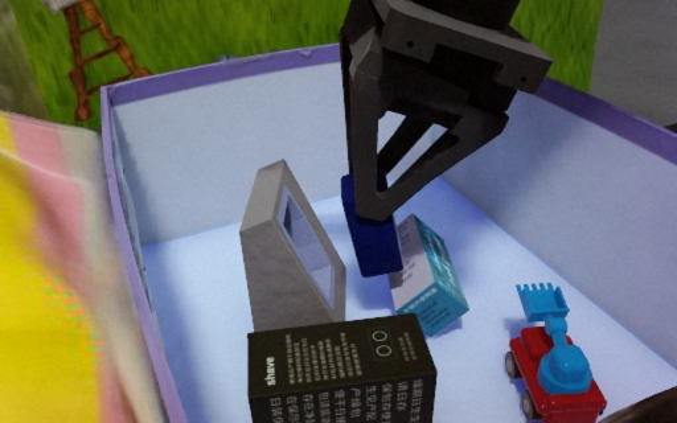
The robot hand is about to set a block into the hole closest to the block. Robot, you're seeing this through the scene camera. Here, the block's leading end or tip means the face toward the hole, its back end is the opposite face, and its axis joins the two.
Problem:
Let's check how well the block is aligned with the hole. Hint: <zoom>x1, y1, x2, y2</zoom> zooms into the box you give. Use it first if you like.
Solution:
<zoom>230, 130, 460, 360</zoom>
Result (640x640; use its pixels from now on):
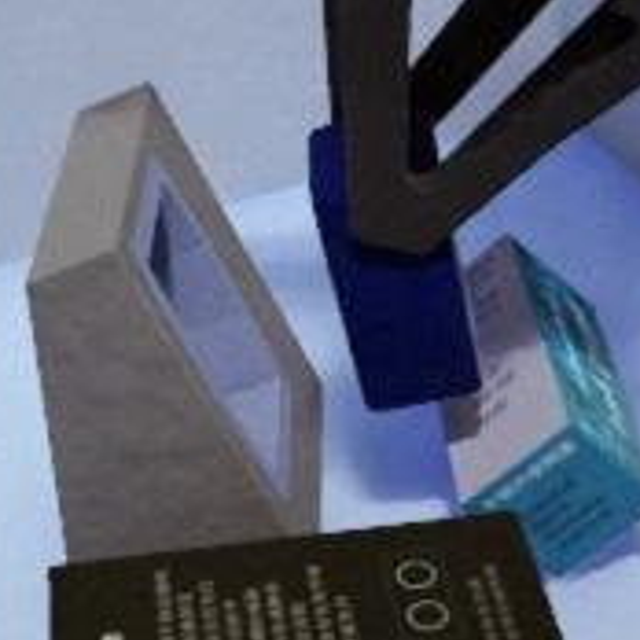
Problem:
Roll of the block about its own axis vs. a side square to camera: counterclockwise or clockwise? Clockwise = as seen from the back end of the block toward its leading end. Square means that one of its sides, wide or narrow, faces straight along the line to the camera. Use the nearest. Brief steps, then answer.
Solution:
Across its leading end, its midline runs from (307, 164) to (362, 372)
Square to the camera, that would run from (311, 145) to (361, 401)
So it's rolled about 35° counterclockwise
=> counterclockwise
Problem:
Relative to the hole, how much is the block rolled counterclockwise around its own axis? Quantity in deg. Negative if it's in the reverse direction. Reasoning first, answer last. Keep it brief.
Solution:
Across its leading end, its midline runs from (307, 164) to (362, 372)
Matched to the hole, that would run from (307, 161) to (363, 375)
So it's rolled about 2° counterclockwise
=> 2
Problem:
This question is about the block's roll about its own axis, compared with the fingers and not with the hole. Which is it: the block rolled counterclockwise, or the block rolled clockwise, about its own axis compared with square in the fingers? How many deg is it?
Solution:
clockwise, 1°
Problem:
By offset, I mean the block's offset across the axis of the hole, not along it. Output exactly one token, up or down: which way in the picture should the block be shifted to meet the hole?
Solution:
down
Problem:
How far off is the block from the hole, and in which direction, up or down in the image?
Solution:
1.8 mm up
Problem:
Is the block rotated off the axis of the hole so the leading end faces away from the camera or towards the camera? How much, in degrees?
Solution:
towards, 7°
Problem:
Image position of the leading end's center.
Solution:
(336, 273)
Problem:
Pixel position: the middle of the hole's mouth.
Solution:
(219, 327)
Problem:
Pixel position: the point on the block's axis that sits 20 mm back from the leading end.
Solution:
(439, 253)
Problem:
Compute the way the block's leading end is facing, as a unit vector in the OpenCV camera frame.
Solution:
[-0.97, 0.19, 0.11]
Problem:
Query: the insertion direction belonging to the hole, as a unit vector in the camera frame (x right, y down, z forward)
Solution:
[-0.91, 0.35, 0.23]
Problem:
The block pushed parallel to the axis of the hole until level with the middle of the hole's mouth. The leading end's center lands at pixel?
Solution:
(214, 319)
